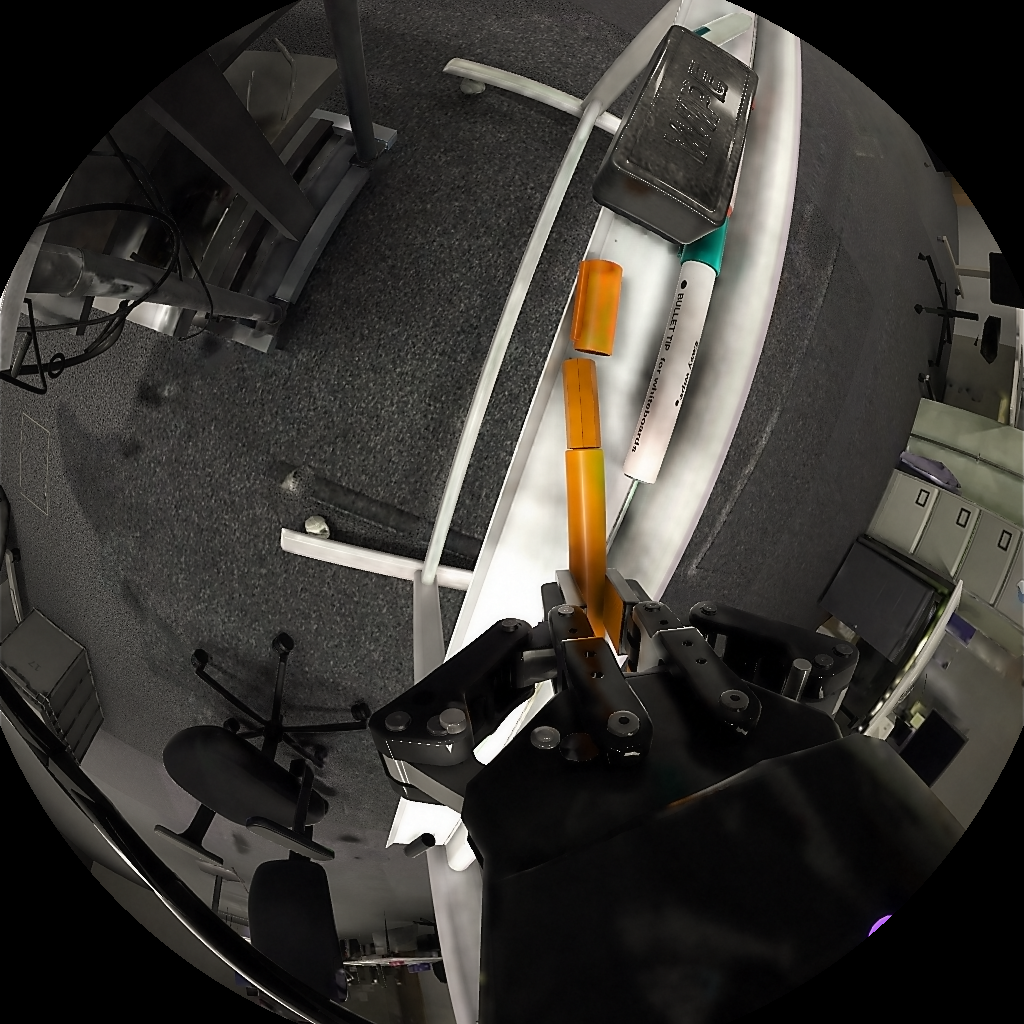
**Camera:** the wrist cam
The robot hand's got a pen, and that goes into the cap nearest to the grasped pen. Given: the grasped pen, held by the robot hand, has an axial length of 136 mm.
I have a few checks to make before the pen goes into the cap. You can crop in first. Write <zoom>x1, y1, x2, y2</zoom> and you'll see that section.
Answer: <zoom>500, 320, 650, 470</zoom>
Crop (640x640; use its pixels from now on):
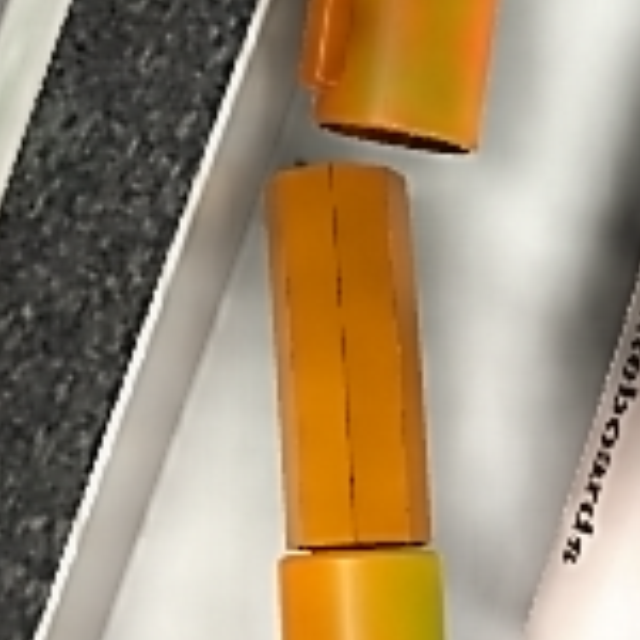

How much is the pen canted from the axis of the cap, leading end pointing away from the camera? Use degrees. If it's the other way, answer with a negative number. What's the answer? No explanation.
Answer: 12

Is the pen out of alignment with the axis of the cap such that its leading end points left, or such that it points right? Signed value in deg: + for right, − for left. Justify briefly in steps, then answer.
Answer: Leading end at (335, 181)
30 mm back along its center line: (355, 488)
If it were straight, that would be at (285, 481)
The difference has a component of 70.3 px right
At about 10.37 px/mm, that's 70.3 / 10.37 = 6.8 mm
Its tail end leans asin(6.8 / 30) = 13° that way, so its leading end points left
=> -13

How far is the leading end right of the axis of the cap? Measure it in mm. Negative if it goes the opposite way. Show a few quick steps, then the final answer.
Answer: Leading end at (335, 181), cap at (393, 138)
Gap along the axis ≈ 5.1 mm
Pushed straight in, it lands at (343, 130)
Its miss has a component of 51.4 px left
Scale that way ≈ 10.49 px/mm
Offset = 51.4 / 10.49 = 4.9 mm
=> -4.9

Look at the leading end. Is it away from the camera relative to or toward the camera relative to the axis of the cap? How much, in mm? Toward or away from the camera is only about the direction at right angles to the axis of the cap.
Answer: Can't tell exactly from this view: probably between 13.0 mm toward and 6.0 mm away. I'd look again from closer, or from another side.
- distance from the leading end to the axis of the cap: 5.0 mm
